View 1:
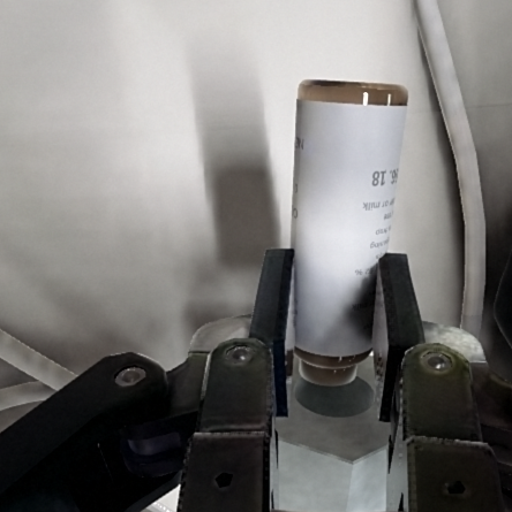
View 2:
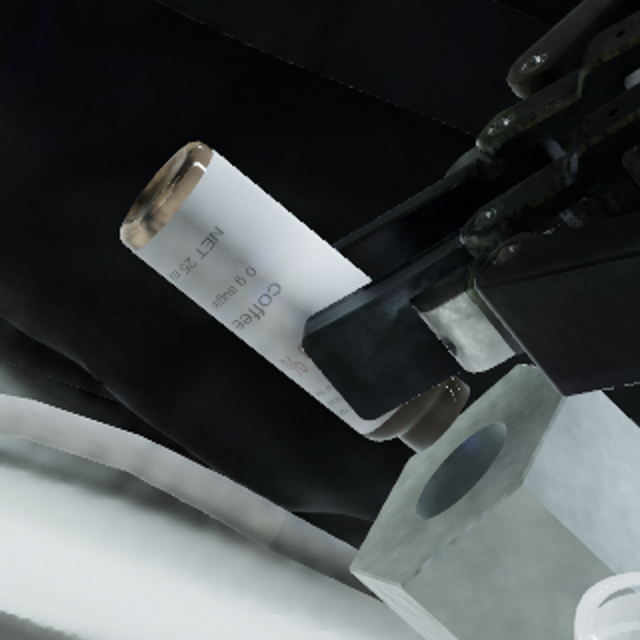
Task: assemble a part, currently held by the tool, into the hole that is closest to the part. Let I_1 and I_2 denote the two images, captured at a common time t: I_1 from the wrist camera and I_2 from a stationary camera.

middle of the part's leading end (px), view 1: x=327, y=371
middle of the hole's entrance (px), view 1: x=334, y=392
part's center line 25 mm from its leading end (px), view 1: x=335, y=285
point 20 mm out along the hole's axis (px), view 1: x=340, y=334
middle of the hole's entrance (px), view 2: x=460, y=470
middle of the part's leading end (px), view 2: x=442, y=418
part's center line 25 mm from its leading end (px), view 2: x=342, y=338
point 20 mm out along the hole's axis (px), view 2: x=388, y=403
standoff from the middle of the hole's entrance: 12 mm
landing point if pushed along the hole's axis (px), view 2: x=484, y=459
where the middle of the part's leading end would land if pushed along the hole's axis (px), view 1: x=324, y=405
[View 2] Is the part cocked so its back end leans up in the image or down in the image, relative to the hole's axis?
down
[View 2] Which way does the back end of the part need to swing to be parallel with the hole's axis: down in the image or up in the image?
up
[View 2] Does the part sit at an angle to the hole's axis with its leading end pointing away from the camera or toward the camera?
toward
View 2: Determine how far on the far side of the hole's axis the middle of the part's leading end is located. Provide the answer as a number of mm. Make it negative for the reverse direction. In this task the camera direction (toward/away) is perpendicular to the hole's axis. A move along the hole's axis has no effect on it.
-6
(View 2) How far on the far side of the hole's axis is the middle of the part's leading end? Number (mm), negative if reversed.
-6
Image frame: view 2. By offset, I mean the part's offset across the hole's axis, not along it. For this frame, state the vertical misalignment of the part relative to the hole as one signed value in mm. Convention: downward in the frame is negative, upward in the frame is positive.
+5 mm
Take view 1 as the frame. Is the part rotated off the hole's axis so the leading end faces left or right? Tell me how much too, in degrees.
right, 1°
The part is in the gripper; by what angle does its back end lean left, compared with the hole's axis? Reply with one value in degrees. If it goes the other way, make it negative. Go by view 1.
1
